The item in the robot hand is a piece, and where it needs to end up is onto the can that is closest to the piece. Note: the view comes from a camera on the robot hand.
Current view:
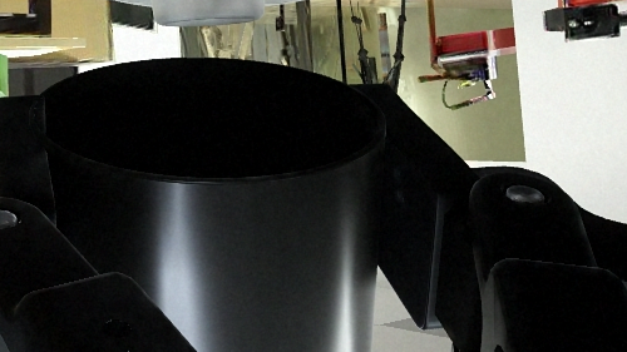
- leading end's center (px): (202, 108)
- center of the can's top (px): (209, 22)
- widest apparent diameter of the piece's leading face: 356 px
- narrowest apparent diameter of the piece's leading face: 123 px
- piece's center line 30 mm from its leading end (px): (201, 287)
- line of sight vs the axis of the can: 86 degrees
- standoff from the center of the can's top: 0.0130 m
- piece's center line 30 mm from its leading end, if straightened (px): (215, 312)
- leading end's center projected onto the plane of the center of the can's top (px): (196, 23)
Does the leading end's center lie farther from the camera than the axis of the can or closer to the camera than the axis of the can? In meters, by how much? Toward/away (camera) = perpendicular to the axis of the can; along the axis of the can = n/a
Unclear from this view: probably between 0.0080 m closer and 0.0030 m farther. A closer look or another angle would help.
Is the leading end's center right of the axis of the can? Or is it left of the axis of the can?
left
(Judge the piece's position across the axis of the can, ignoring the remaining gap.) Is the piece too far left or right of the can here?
left
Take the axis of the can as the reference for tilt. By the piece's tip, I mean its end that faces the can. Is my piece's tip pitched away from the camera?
No.
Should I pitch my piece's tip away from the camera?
Yes.
